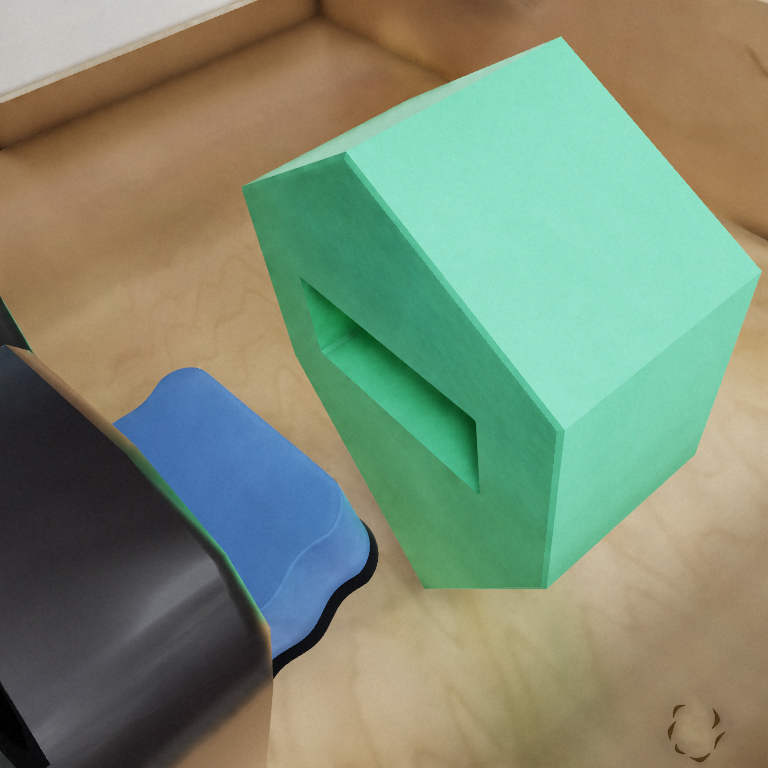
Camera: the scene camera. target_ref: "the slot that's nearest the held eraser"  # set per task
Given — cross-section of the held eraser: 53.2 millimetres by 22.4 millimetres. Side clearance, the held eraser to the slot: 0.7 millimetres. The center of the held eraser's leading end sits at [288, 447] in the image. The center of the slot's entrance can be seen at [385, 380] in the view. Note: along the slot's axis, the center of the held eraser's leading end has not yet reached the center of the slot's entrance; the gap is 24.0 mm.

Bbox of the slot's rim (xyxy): [299, 275, 479, 496]
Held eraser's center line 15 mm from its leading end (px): [231, 504]
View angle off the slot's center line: 70°
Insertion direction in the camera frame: [0.78, -0.54, 0.33]
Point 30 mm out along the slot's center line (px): [262, 465]
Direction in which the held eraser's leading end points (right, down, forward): [0.68, -0.69, 0.25]
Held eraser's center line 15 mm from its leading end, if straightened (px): [222, 492]
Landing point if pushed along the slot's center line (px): [385, 380]

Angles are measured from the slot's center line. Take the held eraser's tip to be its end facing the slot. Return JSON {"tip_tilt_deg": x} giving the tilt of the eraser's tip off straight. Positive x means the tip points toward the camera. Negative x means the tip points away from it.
{"tip_tilt_deg": 5}

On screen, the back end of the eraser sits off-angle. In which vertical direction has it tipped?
Down

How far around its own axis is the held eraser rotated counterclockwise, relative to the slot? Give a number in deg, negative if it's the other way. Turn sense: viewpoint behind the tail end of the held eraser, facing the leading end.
1
